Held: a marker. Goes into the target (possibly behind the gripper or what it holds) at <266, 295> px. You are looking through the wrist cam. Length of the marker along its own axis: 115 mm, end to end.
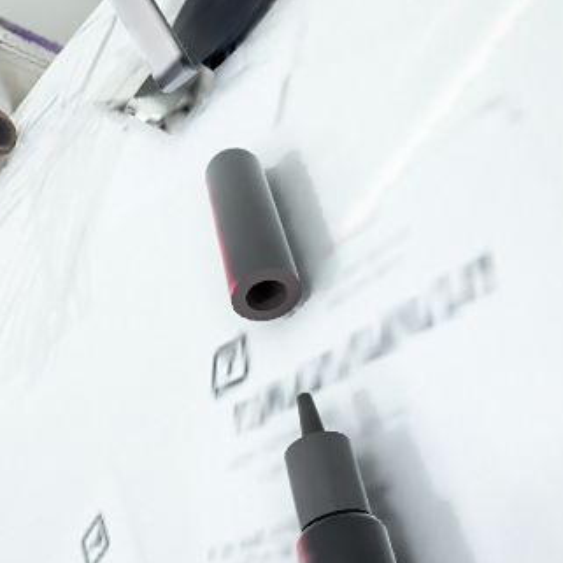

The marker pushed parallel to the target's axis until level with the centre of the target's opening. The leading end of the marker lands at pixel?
x=272, y=287
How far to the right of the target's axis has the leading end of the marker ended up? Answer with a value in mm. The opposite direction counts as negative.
2
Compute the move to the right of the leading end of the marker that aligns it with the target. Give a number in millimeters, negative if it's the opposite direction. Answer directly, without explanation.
-2
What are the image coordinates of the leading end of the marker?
x=303, y=396
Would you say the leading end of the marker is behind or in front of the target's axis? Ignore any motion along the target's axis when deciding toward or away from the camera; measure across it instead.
in front
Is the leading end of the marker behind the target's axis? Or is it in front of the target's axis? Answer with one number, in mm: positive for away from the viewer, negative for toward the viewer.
-2
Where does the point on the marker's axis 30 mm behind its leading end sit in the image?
x=341, y=542
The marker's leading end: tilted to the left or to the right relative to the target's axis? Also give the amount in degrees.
right, 1°
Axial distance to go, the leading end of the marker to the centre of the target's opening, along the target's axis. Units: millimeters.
29 mm
